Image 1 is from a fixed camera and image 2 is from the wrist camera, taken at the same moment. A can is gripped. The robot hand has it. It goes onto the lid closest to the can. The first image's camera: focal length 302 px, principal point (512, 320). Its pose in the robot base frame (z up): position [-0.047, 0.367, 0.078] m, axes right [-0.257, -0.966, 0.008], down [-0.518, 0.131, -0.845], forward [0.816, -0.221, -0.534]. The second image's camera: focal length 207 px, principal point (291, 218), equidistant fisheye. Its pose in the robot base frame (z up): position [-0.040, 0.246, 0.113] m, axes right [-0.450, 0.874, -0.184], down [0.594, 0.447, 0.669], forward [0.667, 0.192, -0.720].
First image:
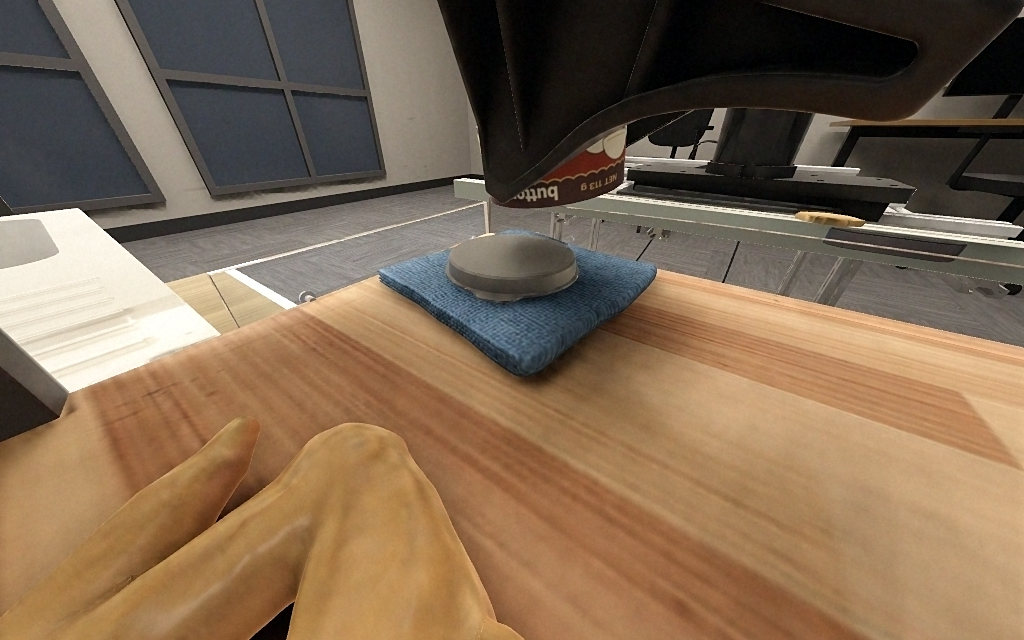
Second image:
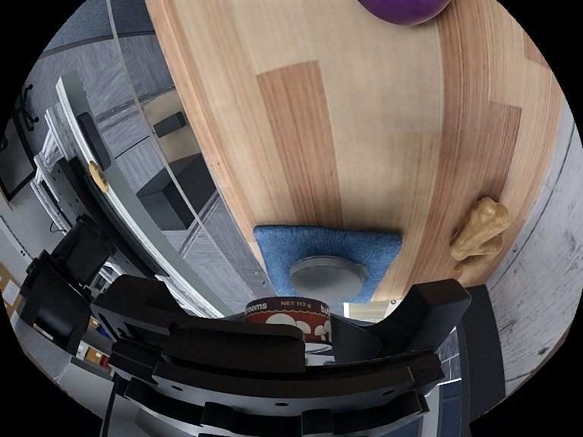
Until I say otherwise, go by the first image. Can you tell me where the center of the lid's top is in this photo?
(512, 251)
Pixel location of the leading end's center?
(554, 185)
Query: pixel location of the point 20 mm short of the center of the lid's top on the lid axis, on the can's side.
(512, 209)
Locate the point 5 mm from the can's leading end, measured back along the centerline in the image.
(553, 174)
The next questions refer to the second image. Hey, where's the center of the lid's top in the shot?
(325, 286)
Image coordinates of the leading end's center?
(287, 311)
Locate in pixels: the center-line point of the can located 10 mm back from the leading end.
(287, 323)
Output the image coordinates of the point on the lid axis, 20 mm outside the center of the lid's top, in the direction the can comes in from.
(323, 308)
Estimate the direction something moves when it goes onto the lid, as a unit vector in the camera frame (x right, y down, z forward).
[0.18, -0.67, 0.72]
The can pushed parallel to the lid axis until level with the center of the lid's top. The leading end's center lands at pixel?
(293, 282)
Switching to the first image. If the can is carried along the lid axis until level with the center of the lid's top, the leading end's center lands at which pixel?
(550, 240)
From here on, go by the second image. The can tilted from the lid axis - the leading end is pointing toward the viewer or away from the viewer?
Toward
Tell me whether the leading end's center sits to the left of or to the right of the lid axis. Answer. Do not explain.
Left
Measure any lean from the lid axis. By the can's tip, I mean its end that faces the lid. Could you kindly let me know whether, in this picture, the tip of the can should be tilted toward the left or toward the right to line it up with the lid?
The tip should be tilted toward the right.
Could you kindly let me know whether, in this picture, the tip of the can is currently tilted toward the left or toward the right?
The tip is tilted toward the left.
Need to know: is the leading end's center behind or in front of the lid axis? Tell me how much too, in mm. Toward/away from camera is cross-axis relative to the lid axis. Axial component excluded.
0 mm
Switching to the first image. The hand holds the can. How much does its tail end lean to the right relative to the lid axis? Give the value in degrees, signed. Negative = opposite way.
-9
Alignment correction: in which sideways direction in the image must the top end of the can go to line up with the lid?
Right
